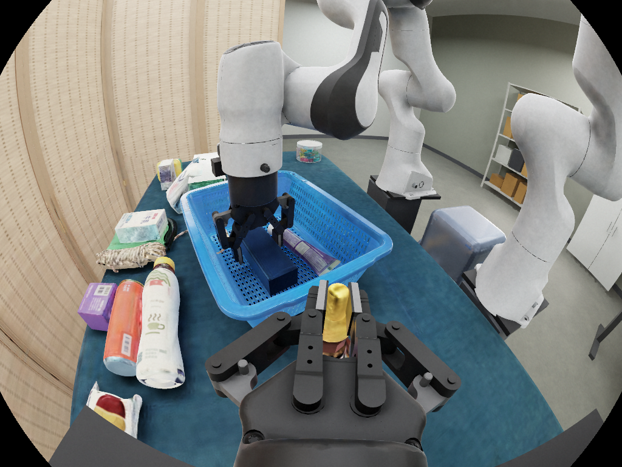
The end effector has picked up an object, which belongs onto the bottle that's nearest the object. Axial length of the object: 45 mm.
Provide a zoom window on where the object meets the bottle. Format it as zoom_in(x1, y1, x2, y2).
zoom_in(270, 290, 370, 390)
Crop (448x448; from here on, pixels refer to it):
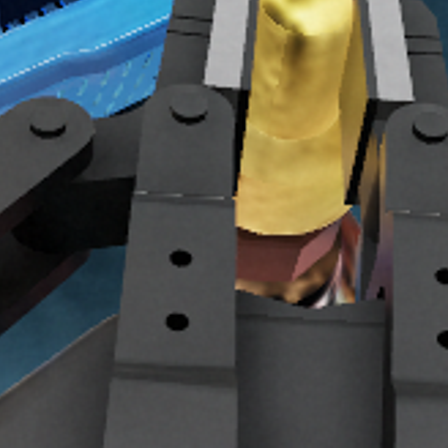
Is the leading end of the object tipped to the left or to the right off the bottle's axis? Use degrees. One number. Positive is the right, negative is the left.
1.2
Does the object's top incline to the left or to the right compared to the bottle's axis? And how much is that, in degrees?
1.2 degrees left
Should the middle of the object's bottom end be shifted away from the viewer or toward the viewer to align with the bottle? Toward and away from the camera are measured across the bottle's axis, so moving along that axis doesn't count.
Toward
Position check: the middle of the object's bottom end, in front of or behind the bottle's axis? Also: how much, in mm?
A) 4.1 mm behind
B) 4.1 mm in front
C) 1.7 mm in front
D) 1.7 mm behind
A
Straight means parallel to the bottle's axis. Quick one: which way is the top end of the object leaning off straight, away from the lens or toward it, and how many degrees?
Away from the lens, 3.3°
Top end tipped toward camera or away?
away
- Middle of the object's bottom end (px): (275, 161)
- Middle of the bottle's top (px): (270, 185)
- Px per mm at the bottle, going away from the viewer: 4.4
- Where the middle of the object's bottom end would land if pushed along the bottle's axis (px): (274, 167)
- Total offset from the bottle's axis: 4.1 mm
